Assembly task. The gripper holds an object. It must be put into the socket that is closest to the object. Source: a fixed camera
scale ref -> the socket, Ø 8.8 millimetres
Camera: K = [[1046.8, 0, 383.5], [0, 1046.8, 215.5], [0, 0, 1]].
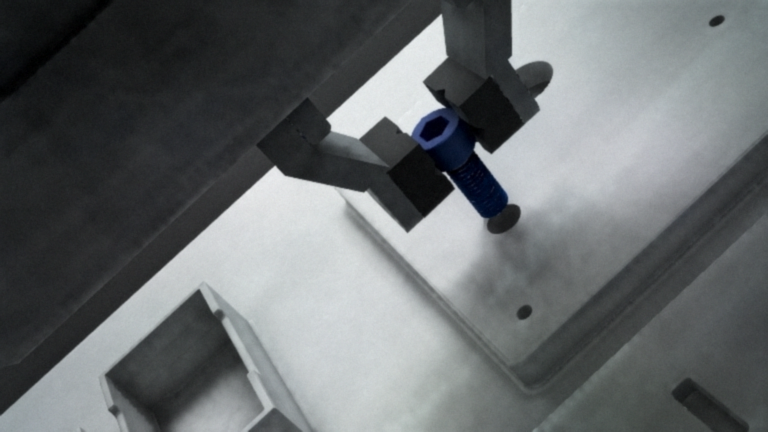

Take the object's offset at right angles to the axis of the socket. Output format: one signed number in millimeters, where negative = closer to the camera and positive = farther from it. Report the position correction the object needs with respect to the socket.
-3
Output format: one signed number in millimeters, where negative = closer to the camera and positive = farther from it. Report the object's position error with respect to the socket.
3
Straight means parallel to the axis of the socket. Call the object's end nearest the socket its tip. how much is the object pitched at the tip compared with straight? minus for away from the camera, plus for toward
-4°
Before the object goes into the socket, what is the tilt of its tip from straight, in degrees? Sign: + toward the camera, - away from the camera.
-4°
